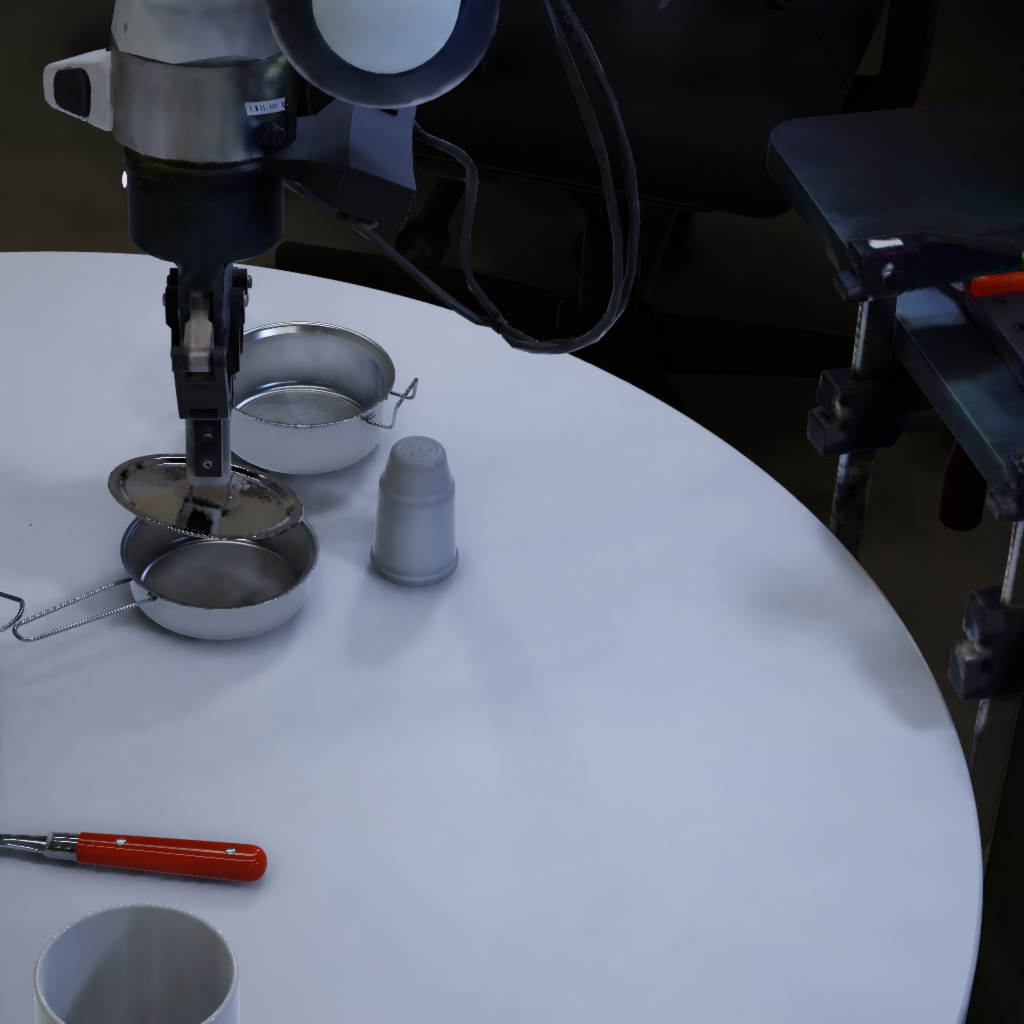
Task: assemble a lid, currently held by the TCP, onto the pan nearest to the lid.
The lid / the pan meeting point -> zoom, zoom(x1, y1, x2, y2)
zoom(50, 320, 410, 680)
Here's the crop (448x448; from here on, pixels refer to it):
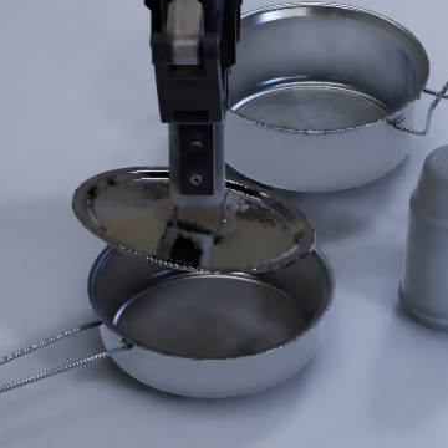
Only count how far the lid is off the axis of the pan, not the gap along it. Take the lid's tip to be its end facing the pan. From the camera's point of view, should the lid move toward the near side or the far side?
Toward the near side.
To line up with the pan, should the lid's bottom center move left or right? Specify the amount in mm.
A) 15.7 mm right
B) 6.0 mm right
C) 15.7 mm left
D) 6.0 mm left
B
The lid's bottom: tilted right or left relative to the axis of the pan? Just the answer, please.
left
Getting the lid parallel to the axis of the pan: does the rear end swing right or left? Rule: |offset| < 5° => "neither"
left
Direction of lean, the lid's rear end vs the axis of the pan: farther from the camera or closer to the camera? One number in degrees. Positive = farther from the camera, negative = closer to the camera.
12.2
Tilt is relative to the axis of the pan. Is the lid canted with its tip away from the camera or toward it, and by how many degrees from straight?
Tip toward the camera, 12.2°
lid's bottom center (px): (196, 220)
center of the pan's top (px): (211, 283)
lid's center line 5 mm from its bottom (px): (198, 209)
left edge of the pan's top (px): (86, 284)
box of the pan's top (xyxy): [86, 211, 335, 359]
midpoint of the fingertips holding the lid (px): (197, 201)
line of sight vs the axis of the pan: 52.7°
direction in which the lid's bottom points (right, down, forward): [-0.19, 0.90, 0.39]
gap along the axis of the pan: 21.8 mm
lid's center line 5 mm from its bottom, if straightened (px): (196, 210)
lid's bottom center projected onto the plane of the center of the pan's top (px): (196, 264)
